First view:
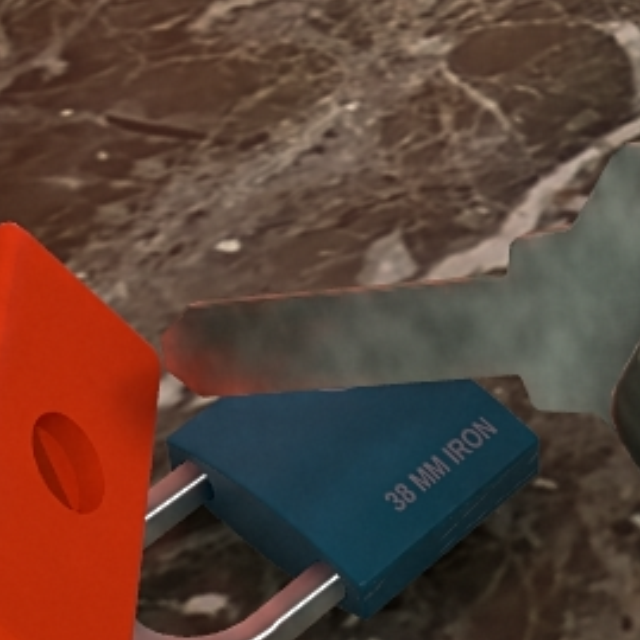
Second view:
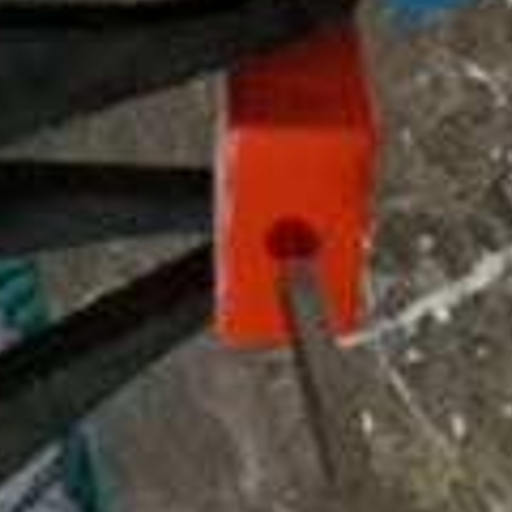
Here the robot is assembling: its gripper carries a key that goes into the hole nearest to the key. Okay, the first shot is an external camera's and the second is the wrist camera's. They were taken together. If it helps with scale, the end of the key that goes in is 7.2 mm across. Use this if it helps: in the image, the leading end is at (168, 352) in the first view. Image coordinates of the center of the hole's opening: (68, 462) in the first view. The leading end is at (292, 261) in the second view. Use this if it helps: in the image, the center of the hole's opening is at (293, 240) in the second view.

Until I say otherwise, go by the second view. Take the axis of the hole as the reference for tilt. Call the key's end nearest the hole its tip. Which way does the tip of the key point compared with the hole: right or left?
Left

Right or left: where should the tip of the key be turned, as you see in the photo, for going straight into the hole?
right

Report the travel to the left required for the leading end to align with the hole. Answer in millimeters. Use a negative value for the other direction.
-0.4

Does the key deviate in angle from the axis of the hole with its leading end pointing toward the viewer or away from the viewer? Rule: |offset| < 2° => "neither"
toward

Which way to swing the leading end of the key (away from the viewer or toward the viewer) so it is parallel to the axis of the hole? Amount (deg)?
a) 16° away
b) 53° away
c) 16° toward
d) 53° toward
a

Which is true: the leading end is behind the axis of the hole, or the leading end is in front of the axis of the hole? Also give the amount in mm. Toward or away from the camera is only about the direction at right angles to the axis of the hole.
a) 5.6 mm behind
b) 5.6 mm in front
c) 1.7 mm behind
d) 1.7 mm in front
b

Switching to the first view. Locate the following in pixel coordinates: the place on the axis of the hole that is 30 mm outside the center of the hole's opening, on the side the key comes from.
(399, 306)

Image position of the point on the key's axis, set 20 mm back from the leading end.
(406, 331)

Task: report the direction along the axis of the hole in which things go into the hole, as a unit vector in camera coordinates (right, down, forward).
[-0.87, 0.40, 0.30]

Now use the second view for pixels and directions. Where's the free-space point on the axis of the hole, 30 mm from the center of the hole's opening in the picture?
(308, 422)

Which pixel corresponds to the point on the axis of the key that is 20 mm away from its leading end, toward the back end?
(332, 410)

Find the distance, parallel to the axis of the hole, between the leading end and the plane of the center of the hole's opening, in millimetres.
9.8 mm

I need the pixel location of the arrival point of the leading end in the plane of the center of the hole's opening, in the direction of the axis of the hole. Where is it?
(288, 209)

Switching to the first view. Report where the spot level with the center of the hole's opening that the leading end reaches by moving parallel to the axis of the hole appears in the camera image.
(66, 401)

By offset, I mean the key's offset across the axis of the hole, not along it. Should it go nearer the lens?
Yes

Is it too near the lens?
No
